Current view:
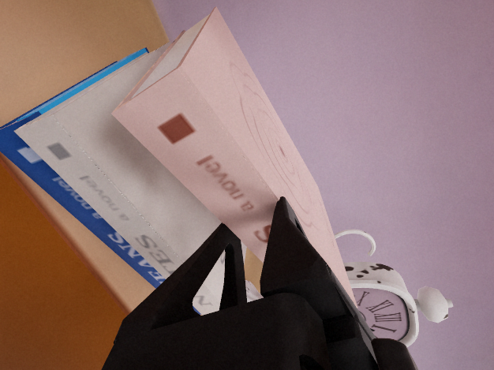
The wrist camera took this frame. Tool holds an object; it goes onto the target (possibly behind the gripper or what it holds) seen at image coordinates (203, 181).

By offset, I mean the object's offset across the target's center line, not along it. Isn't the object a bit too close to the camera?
Yes
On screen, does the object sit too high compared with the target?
No
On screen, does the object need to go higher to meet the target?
Yes
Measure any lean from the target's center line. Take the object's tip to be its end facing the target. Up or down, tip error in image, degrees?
Down 11°
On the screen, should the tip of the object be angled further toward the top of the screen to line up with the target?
Yes
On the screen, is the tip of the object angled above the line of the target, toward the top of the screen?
No
